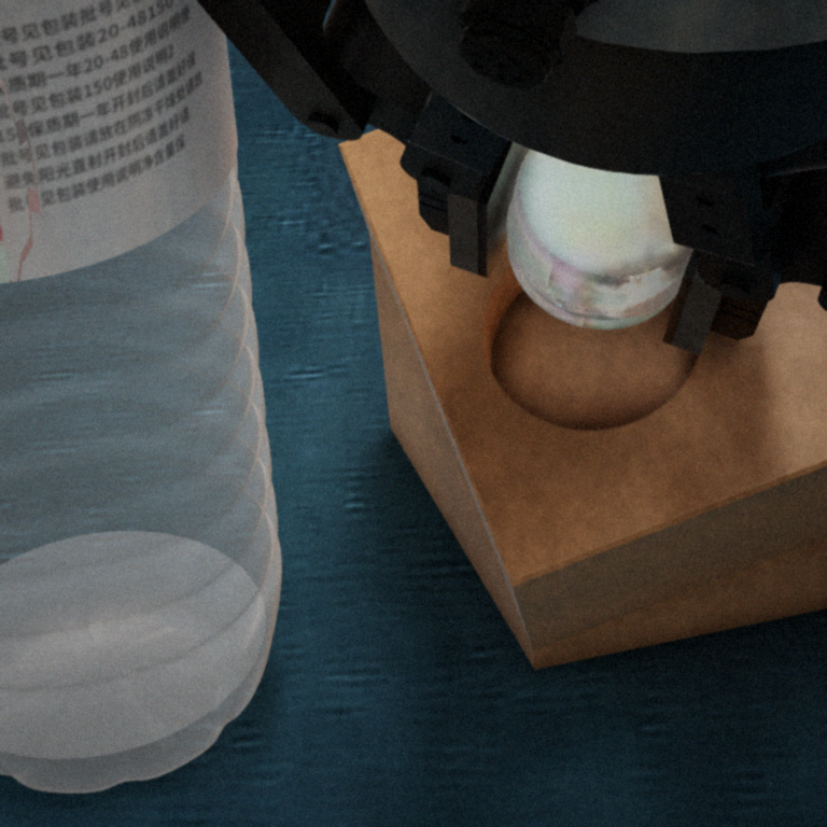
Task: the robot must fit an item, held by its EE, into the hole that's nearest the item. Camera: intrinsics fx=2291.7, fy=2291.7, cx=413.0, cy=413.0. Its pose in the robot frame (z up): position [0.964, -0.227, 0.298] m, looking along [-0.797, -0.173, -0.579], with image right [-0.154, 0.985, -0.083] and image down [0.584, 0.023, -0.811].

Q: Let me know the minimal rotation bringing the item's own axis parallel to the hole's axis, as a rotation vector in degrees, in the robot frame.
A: [9, 0, -6]
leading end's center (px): [598, 245]
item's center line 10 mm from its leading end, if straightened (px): [593, 217]
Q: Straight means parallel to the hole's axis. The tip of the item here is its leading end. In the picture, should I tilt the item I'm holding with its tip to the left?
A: No
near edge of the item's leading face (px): [612, 330]
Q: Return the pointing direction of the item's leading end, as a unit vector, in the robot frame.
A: [-0.50, -0.19, -0.84]
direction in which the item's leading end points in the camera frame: [-0.04, 0.39, 0.92]
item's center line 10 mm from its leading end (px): [605, 218]
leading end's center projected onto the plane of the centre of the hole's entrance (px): [604, 283]
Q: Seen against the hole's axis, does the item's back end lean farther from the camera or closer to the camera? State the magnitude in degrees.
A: 3 degrees closer
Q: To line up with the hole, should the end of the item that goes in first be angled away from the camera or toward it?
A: toward
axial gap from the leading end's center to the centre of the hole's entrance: 13.8 mm
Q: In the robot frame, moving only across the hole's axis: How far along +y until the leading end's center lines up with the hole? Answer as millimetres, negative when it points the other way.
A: -1.7
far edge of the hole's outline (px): [575, 231]
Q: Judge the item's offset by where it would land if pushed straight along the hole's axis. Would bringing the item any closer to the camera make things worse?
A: No
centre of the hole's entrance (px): [591, 328]
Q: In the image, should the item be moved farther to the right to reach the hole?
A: No
